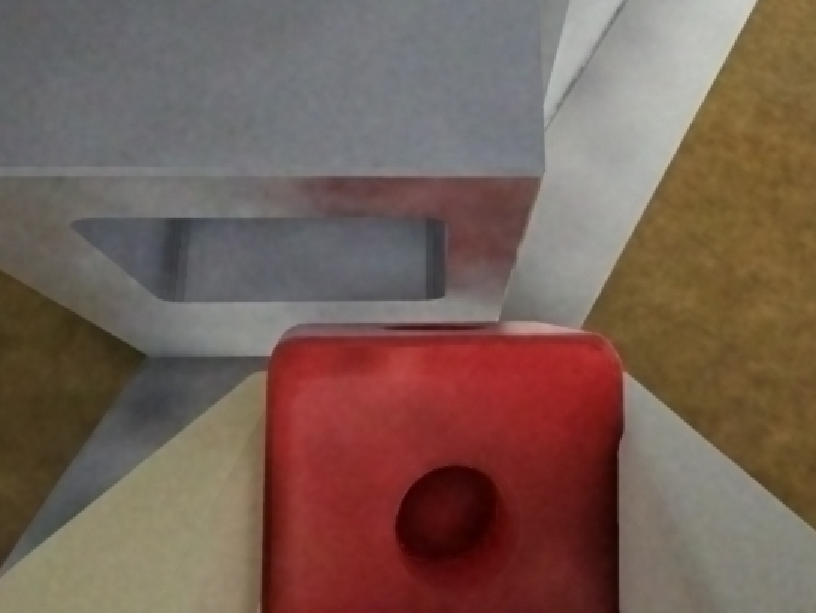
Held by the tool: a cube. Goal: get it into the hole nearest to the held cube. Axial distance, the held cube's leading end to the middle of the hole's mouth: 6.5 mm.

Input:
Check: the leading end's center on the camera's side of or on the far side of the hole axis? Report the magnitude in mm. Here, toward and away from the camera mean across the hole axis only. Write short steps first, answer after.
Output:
Leading end at (433, 327), hole at (285, 266)
Gap along the axis ≈ 6.5 mm
Pushed straight in, it lands at (433, 271)
Its miss has a component of 3.5 px away from the camera
Scale that way ≈ 2.24 px/mm
Offset = 3.5 / 2.24 = 1.6 mm
Answer: far side, 1.6 mm
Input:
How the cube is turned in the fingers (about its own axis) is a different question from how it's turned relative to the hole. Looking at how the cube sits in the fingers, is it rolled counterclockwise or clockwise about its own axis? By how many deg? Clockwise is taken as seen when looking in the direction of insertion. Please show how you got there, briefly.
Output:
Across its leading end, its midline runs from (277, 329) to (579, 326)
Square in the fingers, that would run from (279, 328) to (583, 327)
So it's rolled about 7° clockwise
Answer: clockwise, 7 degrees
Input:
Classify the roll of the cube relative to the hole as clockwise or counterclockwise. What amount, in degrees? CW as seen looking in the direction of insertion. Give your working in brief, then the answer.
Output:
Across its leading end, its midline runs from (277, 329) to (579, 326)
Matched to the hole, that would run from (279, 328) to (583, 327)
So it's rolled about 7° clockwise
Answer: clockwise, 7 degrees
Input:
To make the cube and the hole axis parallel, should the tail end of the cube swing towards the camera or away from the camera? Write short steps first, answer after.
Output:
If it were straight, the cube would be seen about 79° from end-on
It's seen about 93° from end-on
Its tail end leans 93 - 79 = 14° away from the camera, so its leading end points towards the camera
Answer: towards
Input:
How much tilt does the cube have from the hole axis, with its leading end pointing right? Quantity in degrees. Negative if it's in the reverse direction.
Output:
-1
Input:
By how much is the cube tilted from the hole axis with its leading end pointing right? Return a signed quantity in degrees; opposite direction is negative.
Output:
-1
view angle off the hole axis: 75 degrees
